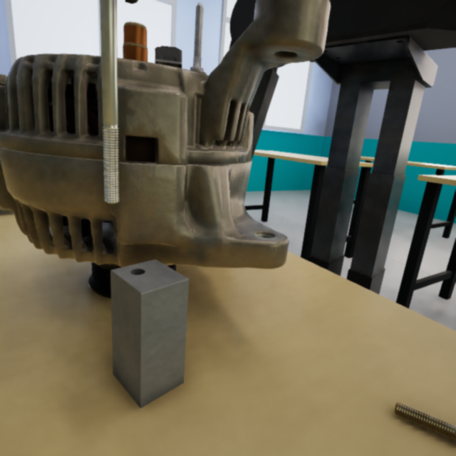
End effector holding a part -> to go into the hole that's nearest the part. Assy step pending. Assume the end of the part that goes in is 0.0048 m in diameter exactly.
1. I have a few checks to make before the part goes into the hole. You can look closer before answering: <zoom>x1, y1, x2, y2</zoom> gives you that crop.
<zoom>10, 90, 250, 330</zoom>
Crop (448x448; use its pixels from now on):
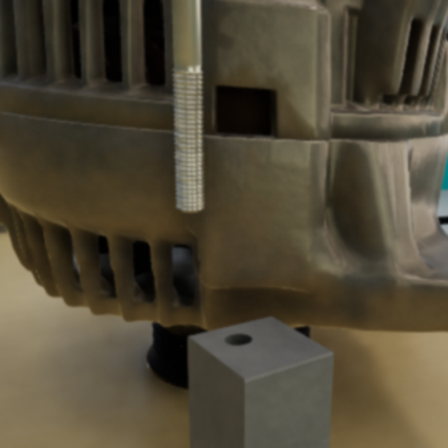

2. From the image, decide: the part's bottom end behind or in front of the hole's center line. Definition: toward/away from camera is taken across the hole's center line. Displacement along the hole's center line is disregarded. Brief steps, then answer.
Lower end at [190, 210], hole at [238, 339]
Gap along the axis ≈ 27.1 mm
Pushed straight in, it lands at [193, 347]
Its miss has a component of 6.0 px toward the viewer
Scale that way ≈ 2.14 px/mm
Offset = 6.0 / 2.14 = 2.8 mm
Answer: in front

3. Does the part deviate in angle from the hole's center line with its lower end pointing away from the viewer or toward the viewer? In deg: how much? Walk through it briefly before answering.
If it were straight, the part would be seen about 78° from end-on
It's seen about 71° from end-on
Its top leans 78 - 71 = 7° toward the viewer, so its lower end points away from the viewer
Answer: 7° away

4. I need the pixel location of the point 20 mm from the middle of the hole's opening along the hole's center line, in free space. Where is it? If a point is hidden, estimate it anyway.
[238, 243]

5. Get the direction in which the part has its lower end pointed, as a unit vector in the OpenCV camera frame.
[-0.12, 0.92, 0.38]
